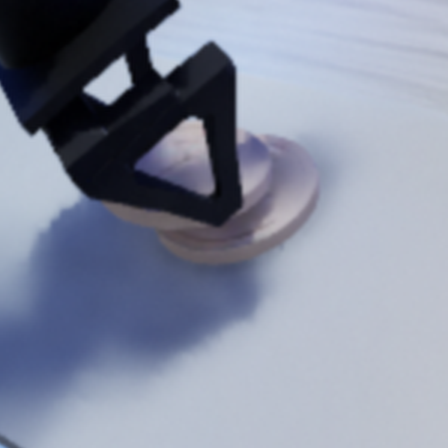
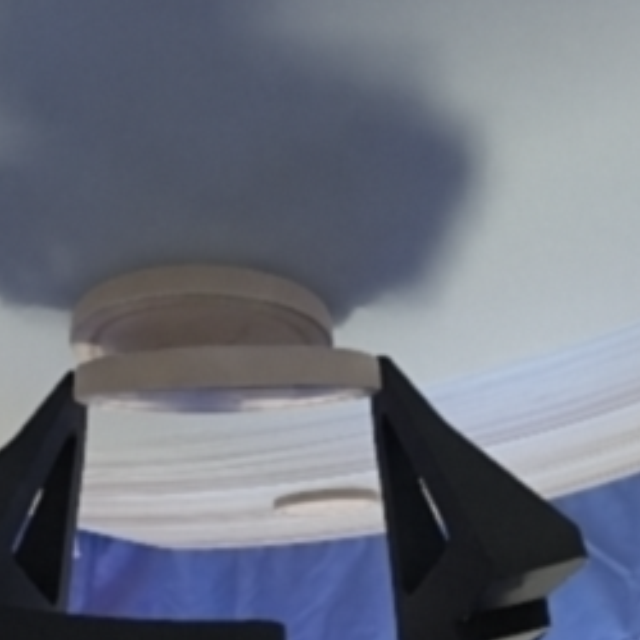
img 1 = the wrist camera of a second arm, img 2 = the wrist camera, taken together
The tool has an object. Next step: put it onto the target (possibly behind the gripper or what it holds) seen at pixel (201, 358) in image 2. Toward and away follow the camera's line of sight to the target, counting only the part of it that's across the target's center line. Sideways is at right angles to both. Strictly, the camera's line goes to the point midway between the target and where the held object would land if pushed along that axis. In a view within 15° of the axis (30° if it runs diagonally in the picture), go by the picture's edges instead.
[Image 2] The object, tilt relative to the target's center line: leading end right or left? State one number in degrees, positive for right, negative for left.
-2
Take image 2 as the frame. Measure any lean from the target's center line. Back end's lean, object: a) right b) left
a
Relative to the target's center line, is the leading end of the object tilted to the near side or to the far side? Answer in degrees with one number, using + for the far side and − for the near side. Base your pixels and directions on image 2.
-15
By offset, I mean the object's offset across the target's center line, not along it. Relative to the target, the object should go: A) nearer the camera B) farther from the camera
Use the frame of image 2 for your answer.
B
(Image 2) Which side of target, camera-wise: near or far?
Near.
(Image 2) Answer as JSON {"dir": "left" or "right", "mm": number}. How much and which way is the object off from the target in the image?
{"dir": "right", "mm": 7.2}
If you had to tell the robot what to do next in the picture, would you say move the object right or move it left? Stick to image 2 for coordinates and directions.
I'd say move it left.
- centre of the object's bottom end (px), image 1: (184, 179)
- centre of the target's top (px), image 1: (232, 187)
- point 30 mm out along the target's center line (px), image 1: (216, 136)
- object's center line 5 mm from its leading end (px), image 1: (184, 169)
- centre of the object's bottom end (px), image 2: (226, 370)
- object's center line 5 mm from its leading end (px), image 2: (227, 389)
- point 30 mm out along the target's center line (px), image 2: (198, 454)
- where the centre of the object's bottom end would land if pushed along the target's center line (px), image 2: (226, 331)
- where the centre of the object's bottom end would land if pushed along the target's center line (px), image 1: (191, 198)
